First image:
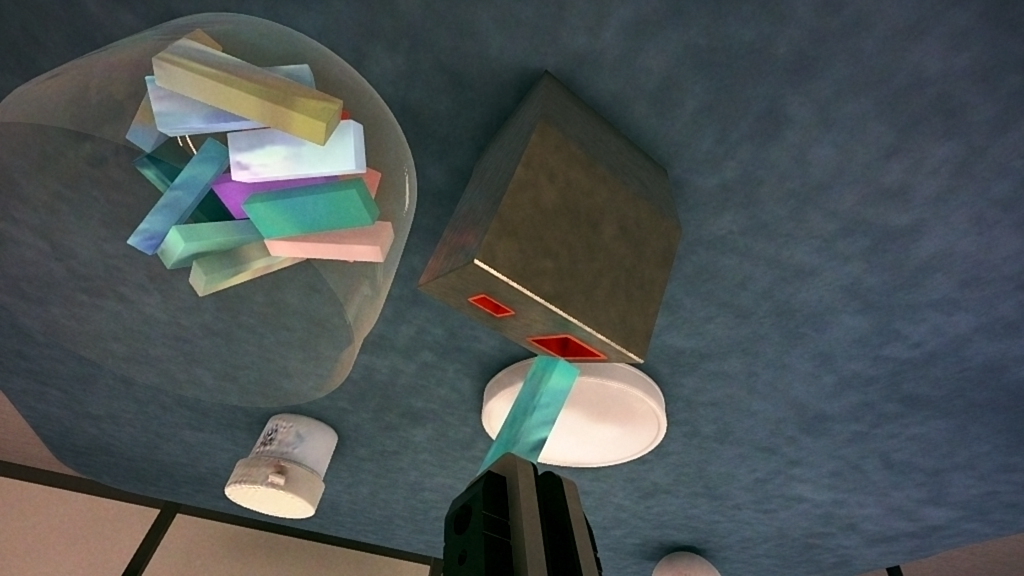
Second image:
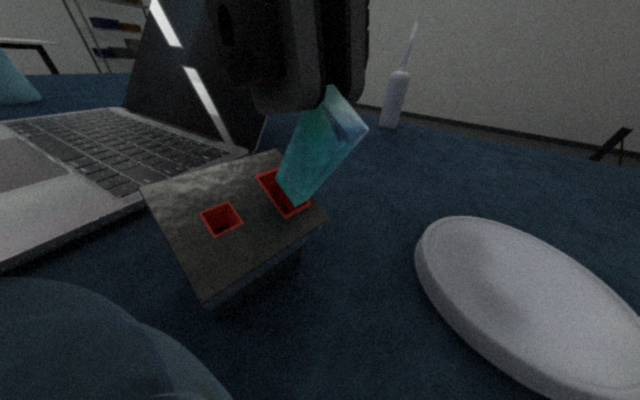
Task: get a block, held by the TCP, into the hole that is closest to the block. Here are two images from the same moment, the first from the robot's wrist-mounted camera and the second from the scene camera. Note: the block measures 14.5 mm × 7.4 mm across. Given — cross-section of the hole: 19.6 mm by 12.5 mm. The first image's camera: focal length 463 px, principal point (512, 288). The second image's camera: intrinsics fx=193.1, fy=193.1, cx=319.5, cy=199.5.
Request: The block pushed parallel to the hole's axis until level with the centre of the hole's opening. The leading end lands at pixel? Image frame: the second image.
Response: (289, 193)
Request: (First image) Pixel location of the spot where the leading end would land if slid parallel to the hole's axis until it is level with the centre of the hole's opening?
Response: (562, 350)
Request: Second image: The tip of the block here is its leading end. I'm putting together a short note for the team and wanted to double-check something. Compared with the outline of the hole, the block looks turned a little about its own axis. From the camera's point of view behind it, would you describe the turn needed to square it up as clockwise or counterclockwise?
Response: Clockwise
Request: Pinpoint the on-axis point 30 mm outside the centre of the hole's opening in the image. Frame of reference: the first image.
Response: (527, 450)
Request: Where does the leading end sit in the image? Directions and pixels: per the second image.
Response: (291, 189)
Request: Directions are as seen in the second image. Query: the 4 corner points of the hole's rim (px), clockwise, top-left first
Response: (258, 177), (282, 168), (308, 202), (284, 215)
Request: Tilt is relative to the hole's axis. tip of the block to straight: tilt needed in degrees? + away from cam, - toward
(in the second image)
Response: -6°
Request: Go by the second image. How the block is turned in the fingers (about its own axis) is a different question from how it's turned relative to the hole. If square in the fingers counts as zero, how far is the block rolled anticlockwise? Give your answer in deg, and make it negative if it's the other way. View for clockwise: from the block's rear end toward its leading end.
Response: 6
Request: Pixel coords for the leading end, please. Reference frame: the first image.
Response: (558, 362)
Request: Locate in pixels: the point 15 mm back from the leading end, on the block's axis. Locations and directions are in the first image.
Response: (535, 409)
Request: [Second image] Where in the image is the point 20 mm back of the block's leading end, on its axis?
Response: (308, 162)
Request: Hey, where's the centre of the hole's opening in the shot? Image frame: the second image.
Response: (283, 190)
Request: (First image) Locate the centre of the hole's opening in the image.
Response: (564, 348)
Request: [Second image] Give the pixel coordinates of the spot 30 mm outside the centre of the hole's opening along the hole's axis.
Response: (307, 137)
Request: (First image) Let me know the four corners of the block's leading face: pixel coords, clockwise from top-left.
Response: (537, 354), (561, 357), (581, 370), (555, 366)
